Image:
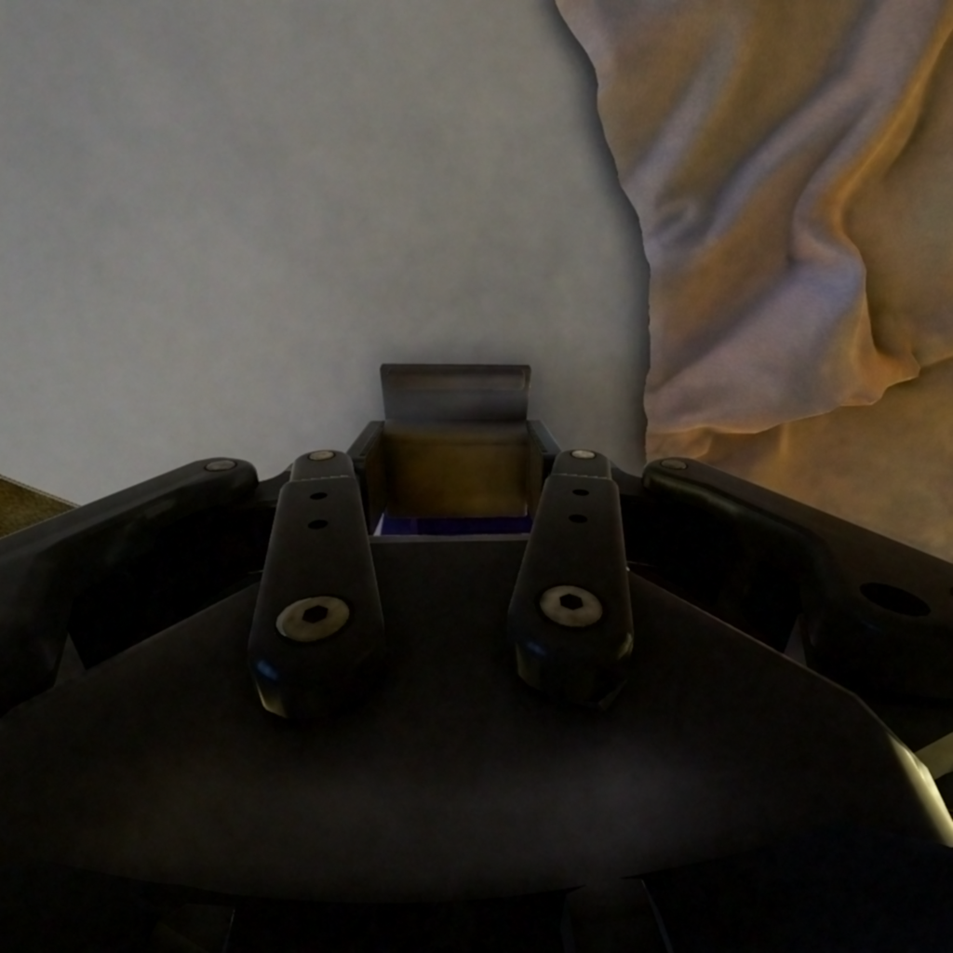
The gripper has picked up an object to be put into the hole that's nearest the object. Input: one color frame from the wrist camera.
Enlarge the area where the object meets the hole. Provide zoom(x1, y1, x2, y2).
zoom(270, 260, 630, 620)
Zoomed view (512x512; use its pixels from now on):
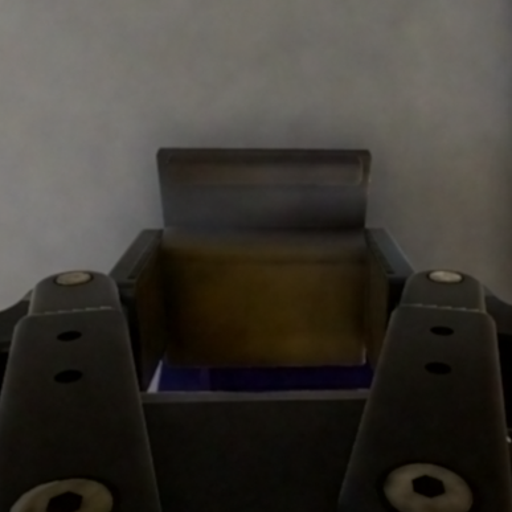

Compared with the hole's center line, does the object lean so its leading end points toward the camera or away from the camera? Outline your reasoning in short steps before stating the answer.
Leading end at (265, 341)
30 mm back along its center line: (265, 224)
If it were straight, that would be at (264, 231)
The difference has a component of 7.9 px away from the camera
At about 2.79 px/mm, that's 7.9 / 2.79 = 2.8 mm
Its tail end leans asin(2.8 / 30) = 5° that way, so its leading end points toward the camera
Answer: toward

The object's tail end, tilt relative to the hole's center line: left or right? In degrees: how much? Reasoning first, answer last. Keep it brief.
Leading end at (265, 341)
30 mm back along its center line: (265, 224)
If it were straight, that would be at (264, 231)
The difference has a component of 1.4 px right
At about 5.02 px/mm, that's 1.4 / 5.02 = 0.3 mm
Its tail end leans asin(0.3 / 30) = 1° that way, so its leading end points left
Answer: right, 1°

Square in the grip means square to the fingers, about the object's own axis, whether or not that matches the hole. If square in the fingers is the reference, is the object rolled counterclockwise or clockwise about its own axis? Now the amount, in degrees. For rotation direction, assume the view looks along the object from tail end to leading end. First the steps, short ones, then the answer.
Across its leading end, its midline runs from (171, 342) to (358, 340)
Square in the fingers, that would run from (171, 341) to (358, 341)
So it's rolled about 1° counterclockwise
Answer: counterclockwise, 1°

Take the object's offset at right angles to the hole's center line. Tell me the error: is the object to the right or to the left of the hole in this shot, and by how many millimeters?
To the left, 7.2 millimeters

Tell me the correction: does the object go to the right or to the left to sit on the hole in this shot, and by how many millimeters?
To the right, 7.2 millimeters

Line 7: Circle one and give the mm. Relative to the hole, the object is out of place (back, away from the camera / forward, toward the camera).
Back, away from the camera, 1.7 mm
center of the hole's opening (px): (296, 356)
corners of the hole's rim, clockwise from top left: (204, 328), (383, 324), (398, 387), (198, 392)
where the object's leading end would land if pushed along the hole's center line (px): (265, 350)
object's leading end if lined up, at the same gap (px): (297, 346)
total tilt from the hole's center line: 5°
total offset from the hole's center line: 7.4 mm
